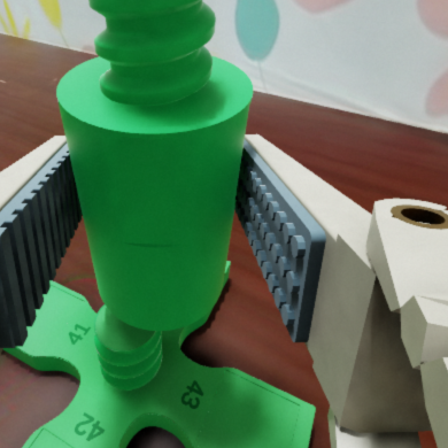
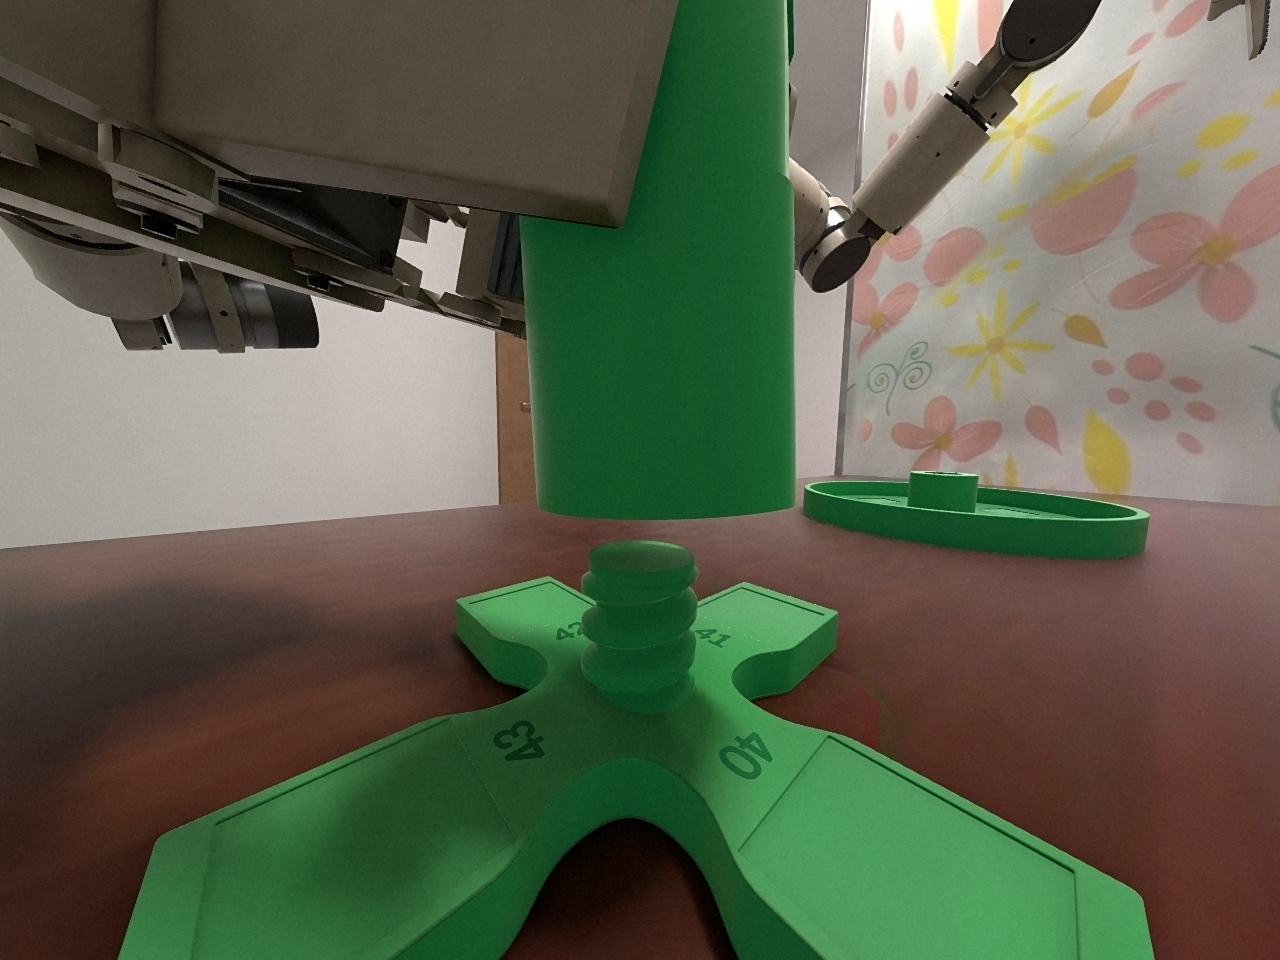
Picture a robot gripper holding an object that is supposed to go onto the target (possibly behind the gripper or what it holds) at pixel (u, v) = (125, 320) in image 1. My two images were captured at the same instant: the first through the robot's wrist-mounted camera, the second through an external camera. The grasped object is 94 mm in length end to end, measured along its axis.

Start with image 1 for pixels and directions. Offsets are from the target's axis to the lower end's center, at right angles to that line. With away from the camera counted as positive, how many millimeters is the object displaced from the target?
7.5 mm
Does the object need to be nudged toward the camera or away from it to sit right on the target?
Toward it
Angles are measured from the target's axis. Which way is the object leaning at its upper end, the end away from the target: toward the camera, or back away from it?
Toward the camera
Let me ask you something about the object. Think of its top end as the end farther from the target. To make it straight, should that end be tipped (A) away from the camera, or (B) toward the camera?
A
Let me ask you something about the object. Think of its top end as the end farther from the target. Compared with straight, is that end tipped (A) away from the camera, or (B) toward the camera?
B
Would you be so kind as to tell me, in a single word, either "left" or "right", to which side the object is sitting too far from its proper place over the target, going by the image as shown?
right
